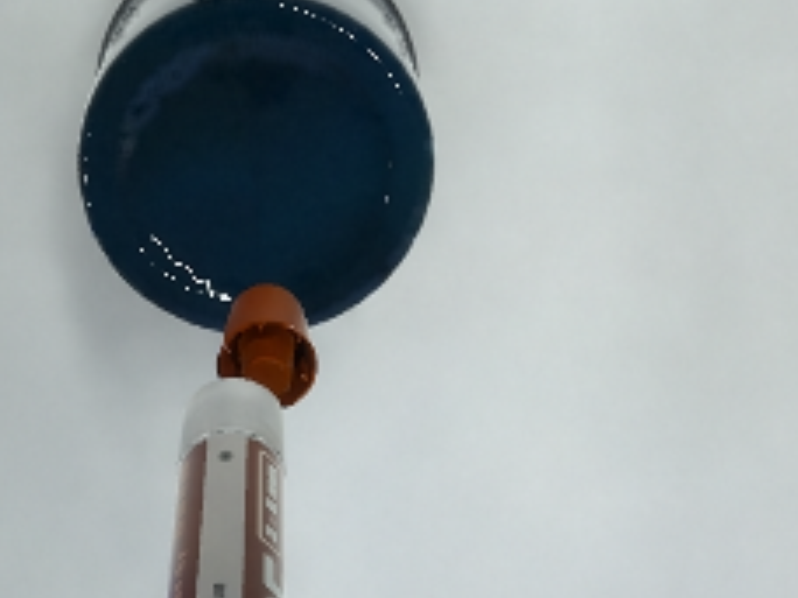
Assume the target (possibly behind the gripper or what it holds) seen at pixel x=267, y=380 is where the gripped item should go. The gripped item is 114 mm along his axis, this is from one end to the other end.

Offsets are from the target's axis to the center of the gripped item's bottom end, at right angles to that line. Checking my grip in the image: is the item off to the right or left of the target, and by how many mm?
Left, 6 mm
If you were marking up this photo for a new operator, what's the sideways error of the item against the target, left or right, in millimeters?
Left, 6 mm
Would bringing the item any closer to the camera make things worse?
No
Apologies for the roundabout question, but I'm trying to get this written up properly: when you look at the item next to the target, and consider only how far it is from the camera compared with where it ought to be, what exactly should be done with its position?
Move it closer to the camera
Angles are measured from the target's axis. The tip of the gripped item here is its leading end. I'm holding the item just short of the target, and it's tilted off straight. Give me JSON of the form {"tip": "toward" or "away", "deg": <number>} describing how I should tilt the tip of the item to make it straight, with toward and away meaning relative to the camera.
{"tip": "away", "deg": 6}
